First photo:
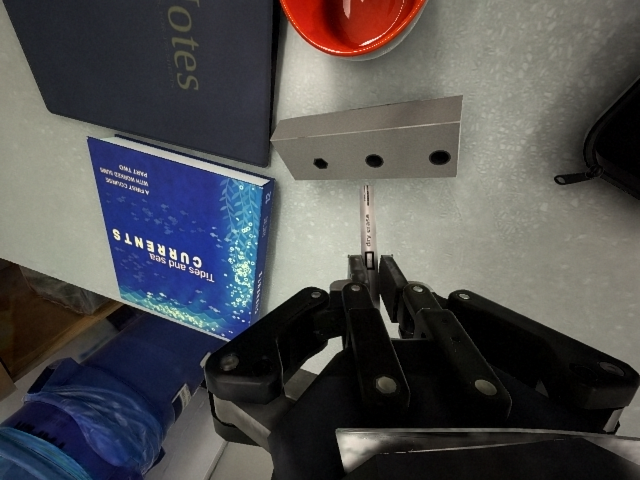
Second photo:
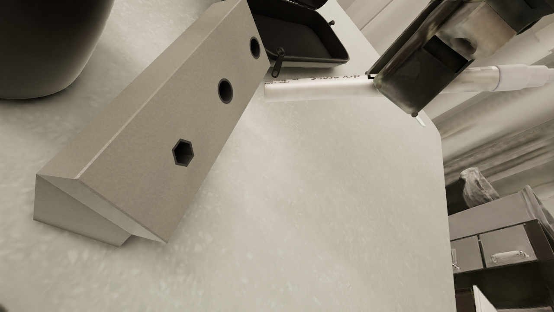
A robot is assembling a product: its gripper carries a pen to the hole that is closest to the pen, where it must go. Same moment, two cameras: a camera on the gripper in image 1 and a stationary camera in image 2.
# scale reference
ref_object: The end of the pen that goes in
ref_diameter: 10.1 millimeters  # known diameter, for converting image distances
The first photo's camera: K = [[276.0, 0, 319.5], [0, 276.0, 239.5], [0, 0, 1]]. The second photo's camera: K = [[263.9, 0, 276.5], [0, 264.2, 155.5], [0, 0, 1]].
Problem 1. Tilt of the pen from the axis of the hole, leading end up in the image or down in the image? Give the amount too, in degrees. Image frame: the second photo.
1° up

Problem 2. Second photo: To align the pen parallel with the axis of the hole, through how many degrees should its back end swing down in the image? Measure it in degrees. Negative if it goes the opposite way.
-1

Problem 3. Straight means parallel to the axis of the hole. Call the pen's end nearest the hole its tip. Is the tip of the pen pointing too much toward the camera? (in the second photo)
Yes

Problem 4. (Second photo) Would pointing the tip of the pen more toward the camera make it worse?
Yes
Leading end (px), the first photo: x=366, y=188
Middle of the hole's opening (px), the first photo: x=374, y=161
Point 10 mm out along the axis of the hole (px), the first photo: x=371, y=171
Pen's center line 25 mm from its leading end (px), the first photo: x=367, y=221
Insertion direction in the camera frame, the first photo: [0.28, -0.86, 0.42]
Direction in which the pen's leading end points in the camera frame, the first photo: [0.02, -0.93, 0.36]
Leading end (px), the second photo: x=265, y=91
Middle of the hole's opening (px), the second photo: x=225, y=91
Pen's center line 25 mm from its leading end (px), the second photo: x=317, y=88
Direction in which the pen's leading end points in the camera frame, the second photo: [-0.98, 0.01, 0.19]
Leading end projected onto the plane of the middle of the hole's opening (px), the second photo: x=226, y=94
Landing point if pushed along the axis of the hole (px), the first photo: x=373, y=162

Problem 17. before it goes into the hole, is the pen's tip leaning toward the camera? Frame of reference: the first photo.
yes

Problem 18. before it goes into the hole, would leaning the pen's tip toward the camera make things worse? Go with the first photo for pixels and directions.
yes
